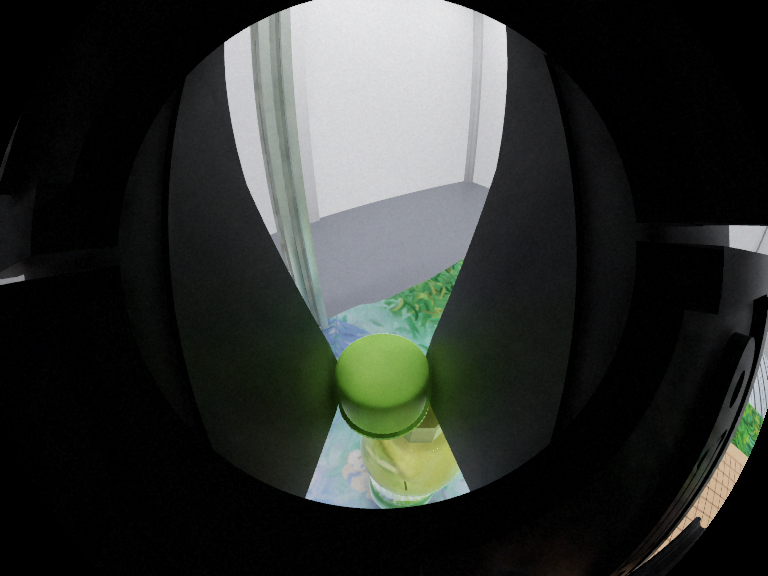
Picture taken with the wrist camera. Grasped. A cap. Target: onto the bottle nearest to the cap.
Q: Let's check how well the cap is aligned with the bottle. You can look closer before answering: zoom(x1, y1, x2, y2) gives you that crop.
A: zoom(270, 310, 490, 530)
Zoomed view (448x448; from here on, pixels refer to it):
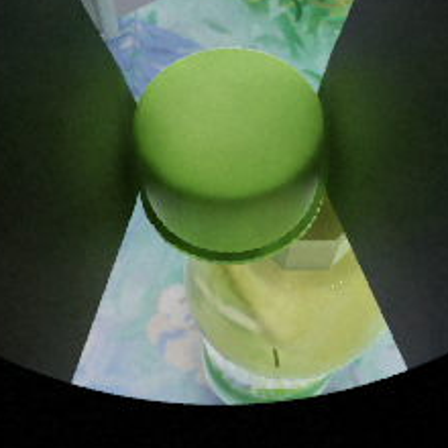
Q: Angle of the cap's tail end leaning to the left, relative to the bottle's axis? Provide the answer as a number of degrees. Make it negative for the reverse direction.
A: 1
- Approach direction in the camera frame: [0.01, 0.78, 0.63]
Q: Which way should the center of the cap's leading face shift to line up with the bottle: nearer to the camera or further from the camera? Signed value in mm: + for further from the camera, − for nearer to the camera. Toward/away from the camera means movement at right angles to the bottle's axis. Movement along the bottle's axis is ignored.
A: 10
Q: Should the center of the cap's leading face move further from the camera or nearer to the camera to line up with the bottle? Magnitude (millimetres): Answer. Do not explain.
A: 10 mm further
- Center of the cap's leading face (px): (231, 179)
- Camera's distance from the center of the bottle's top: 12.7 cm
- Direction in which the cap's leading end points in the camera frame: [0.03, 0.79, 0.61]
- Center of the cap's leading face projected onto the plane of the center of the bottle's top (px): (232, 229)
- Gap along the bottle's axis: 23 mm
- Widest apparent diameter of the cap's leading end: 185 px
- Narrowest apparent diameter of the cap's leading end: 158 px
